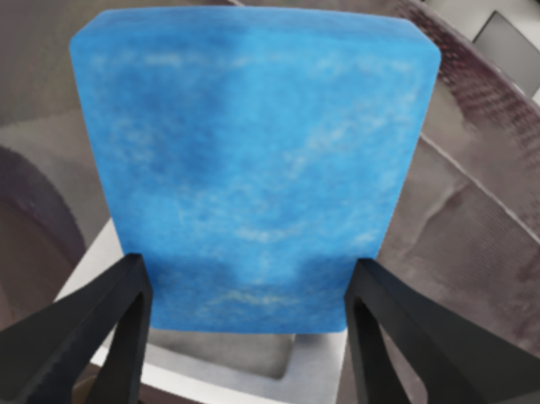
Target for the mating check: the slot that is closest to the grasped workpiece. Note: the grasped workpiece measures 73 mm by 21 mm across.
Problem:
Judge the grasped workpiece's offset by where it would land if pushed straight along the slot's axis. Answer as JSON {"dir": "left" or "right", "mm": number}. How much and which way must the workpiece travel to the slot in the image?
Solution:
{"dir": "left", "mm": 21.5}
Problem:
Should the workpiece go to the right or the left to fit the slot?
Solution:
It should go to the left.
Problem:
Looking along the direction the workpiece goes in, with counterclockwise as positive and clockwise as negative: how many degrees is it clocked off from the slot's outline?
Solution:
15.1°
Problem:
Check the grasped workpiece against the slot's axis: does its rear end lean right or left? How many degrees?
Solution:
right, 1.1 deg
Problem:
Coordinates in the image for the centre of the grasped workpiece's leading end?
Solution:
(248, 311)
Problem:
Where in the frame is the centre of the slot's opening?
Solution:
(193, 327)
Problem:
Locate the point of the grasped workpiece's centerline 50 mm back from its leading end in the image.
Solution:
(250, 221)
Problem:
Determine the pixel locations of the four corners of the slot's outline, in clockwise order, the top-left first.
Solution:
(122, 277), (298, 323), (283, 381), (95, 324)
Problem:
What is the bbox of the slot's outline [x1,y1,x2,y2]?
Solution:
[95, 277, 298, 381]
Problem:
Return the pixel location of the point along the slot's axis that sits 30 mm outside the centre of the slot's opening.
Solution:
(183, 284)
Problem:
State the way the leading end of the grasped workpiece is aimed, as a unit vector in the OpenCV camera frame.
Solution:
[-0.04, 0.76, 0.65]
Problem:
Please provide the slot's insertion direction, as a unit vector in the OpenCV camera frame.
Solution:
[-0.02, 0.76, 0.65]
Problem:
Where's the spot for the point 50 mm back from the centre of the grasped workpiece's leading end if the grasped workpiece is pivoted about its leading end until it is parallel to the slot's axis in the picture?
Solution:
(246, 221)
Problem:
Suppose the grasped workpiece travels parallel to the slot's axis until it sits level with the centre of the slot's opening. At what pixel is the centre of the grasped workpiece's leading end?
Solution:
(248, 321)
